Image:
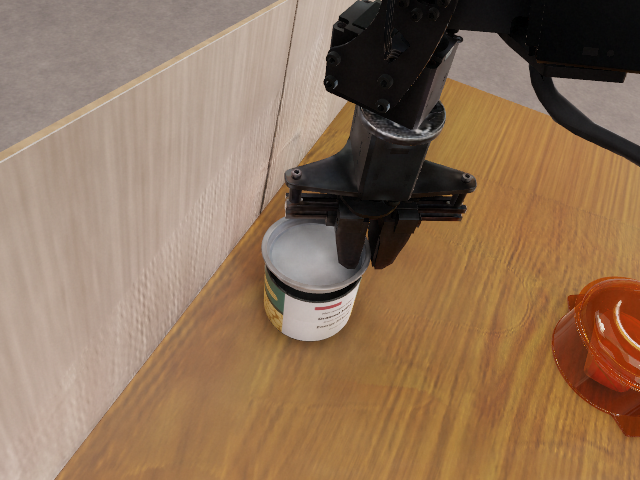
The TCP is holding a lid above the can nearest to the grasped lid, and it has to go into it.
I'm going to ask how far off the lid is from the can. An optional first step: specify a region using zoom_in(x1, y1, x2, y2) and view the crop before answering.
zoom_in(220, 190, 400, 370)
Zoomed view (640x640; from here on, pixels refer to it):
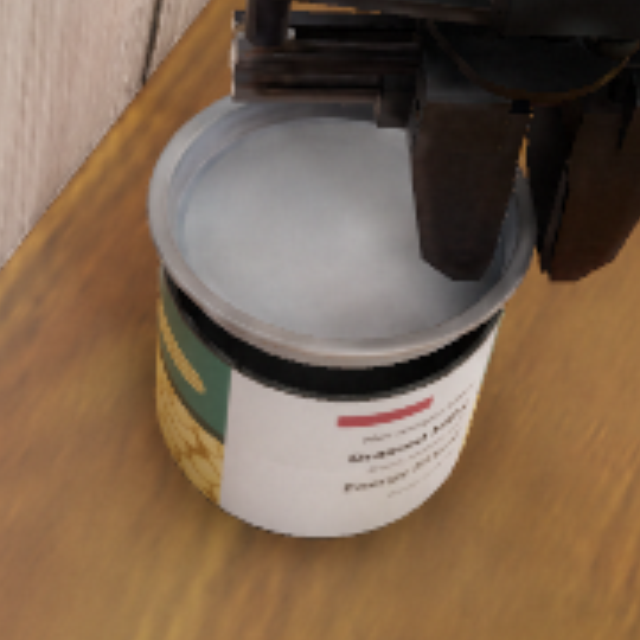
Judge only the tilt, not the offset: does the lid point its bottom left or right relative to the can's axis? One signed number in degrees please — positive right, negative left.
2
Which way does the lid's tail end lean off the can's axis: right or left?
left
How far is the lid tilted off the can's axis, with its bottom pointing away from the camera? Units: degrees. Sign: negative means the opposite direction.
-8
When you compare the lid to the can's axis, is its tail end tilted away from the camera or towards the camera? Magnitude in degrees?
away, 8 degrees
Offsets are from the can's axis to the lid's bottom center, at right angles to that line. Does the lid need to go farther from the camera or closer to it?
Farther from the camera, by 7.4 mm.
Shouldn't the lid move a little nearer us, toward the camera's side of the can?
No
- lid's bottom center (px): (340, 237)
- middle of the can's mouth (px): (338, 247)
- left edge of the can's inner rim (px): (169, 219)
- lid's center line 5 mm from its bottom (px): (342, 217)
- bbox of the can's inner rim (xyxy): [169, 115, 506, 393]
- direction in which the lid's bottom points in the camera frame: [-0.08, 0.71, 0.70]
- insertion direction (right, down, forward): [-0.10, 0.60, 0.80]
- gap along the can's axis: 13.7 mm
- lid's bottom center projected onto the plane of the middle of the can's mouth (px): (332, 280)
